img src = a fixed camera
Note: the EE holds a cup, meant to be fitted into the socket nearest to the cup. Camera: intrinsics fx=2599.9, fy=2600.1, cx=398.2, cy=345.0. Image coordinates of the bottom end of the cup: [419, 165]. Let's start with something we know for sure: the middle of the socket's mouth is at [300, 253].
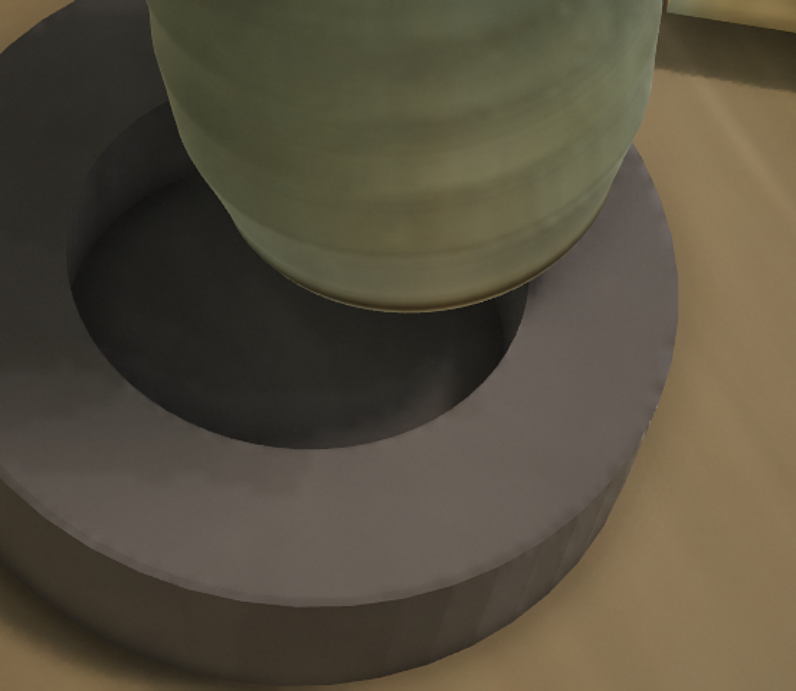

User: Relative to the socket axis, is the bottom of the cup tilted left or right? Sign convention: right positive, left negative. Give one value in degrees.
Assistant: 11

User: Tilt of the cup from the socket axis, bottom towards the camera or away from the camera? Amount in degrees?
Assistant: towards, 1 degree

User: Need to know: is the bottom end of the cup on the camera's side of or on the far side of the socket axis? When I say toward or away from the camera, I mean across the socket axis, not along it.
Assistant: far side

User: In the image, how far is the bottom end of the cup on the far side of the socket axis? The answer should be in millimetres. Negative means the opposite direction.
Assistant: 14

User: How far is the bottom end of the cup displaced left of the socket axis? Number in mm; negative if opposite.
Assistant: -16

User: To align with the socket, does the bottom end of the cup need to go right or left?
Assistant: left

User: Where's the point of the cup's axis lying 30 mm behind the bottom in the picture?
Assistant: [407, 44]

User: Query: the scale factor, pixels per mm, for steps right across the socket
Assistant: 6.2

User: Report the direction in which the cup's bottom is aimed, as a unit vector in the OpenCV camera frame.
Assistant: [0.07, 0.55, 0.83]

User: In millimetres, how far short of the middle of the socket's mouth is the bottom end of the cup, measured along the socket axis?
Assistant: 10 mm

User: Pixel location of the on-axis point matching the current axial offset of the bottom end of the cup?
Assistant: [306, 217]

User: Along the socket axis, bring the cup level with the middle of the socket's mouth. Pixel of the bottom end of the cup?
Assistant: [410, 201]

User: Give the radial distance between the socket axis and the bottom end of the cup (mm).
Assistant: 22 mm
